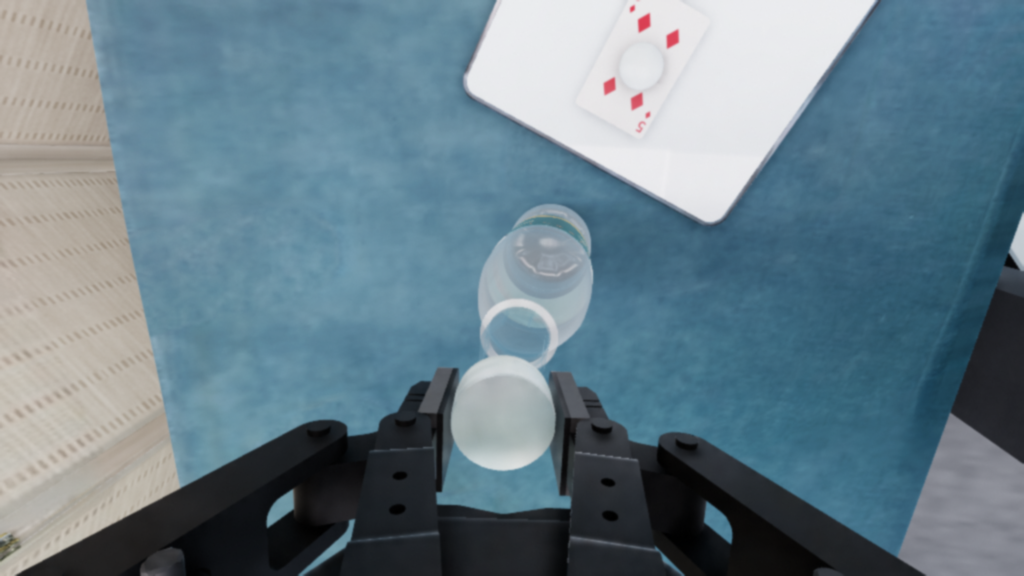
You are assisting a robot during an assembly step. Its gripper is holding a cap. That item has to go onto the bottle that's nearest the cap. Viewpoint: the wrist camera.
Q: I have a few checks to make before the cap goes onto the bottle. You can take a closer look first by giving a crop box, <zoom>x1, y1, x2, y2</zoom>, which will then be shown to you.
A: <zoom>400, 310, 570, 480</zoom>
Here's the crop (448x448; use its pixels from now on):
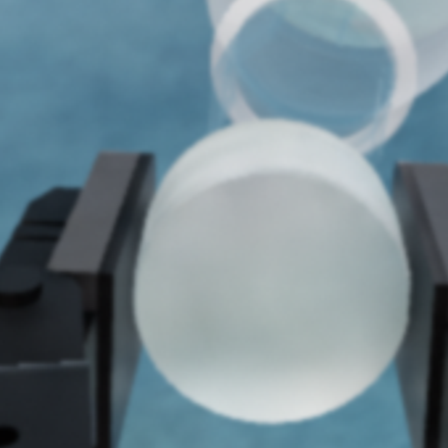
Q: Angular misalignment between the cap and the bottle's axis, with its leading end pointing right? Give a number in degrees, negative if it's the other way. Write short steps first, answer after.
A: Leading end at (271, 234)
10 mm back along its center line: (271, 273)
If it were straight, that would be at (257, 277)
The difference has a component of 12.1 px right
At about 8.62 px/mm, that's 12.1 / 8.62 = 1.4 mm
Its tail end leans asin(1.4 / 10) = 8° that way, so its leading end points left
So: -8
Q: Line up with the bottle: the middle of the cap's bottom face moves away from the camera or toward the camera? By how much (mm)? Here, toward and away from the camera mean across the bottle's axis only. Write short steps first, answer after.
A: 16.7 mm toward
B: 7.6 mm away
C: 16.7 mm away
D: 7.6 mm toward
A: Leading end at (271, 234), bottle at (295, 117)
Gap along the axis ≈ 17.8 mm
Pushed straight on, it lands at (293, 169)
Its miss has a component of 49.8 px away from the camera
Scale that way ≈ 6.58 px/mm
Offset = 49.8 / 6.58 = 7.6 mm
So: D
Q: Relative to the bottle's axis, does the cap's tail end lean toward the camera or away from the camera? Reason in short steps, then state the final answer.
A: Leading end at (271, 234)
10 mm back along its center line: (271, 273)
If it were straight, that would be at (257, 277)
The difference has a component of 8.3 px toward the camera
At about 7.48 px/mm, that's 8.3 / 7.48 = 1.1 mm
Its tail end leans asin(1.1 / 10) = 6° that way, so its leading end points away from the camera
So: toward
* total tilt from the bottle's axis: 10°
